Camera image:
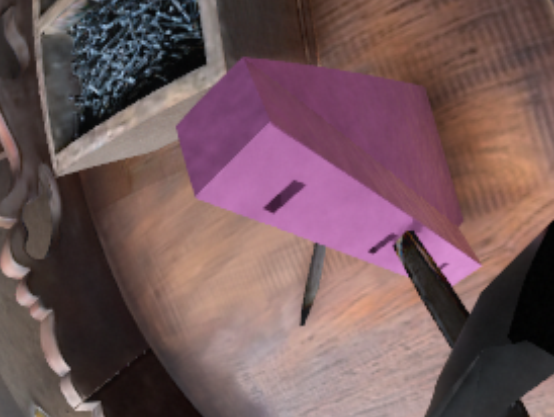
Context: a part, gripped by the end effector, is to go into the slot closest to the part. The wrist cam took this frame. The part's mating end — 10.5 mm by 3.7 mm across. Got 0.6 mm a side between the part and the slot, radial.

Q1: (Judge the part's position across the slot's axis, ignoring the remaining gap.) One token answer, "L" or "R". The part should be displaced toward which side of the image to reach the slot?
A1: L

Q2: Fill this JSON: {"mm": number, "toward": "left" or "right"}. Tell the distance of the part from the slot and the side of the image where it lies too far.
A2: {"mm": 7.0, "toward": "right"}

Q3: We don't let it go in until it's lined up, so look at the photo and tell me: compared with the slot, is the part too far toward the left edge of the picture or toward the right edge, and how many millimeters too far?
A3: Toward the right edge, 7.0 mm

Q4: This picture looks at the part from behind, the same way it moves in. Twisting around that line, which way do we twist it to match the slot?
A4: Clockwise.

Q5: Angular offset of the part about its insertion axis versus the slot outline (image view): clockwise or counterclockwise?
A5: counterclockwise
